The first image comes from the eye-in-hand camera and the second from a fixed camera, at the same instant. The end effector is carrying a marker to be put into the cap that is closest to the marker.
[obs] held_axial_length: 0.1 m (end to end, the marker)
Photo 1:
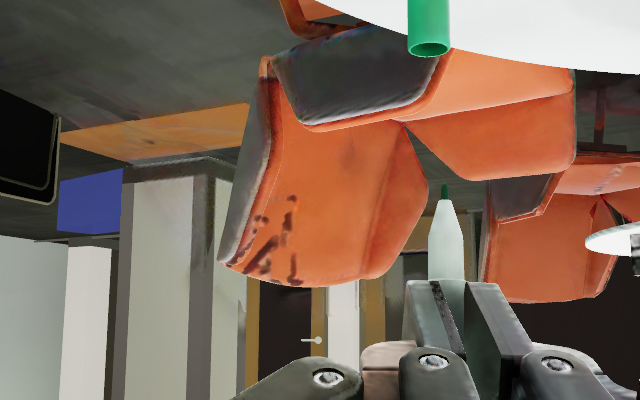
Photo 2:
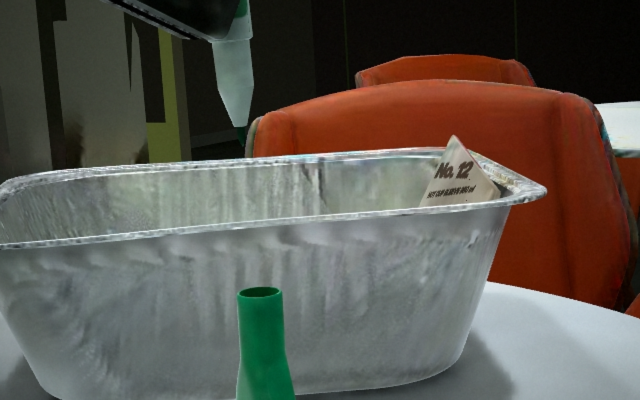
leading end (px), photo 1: (444, 180)
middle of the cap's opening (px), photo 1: (429, 49)
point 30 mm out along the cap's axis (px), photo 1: (430, 165)
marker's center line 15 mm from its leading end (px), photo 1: (445, 241)
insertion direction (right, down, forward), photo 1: [0.01, -0.98, 0.18]
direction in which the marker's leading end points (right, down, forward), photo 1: [0.02, -0.97, 0.24]
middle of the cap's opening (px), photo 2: (259, 292)
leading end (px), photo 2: (243, 147)
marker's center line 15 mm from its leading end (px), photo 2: (235, 82)
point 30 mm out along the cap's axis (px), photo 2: (251, 165)
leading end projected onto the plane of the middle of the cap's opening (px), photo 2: (252, 289)
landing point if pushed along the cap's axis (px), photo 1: (442, 49)
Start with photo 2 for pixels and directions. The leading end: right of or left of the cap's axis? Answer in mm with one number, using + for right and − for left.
-2
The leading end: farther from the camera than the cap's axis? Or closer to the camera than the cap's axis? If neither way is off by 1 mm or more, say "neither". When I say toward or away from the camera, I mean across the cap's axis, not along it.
farther
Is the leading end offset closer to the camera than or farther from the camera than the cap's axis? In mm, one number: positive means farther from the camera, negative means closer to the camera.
+3
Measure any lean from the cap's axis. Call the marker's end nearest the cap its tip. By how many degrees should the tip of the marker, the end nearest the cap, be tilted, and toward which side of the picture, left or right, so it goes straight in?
3° to the left
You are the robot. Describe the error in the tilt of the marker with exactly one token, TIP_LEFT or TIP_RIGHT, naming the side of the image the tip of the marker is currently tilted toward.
TIP_RIGHT
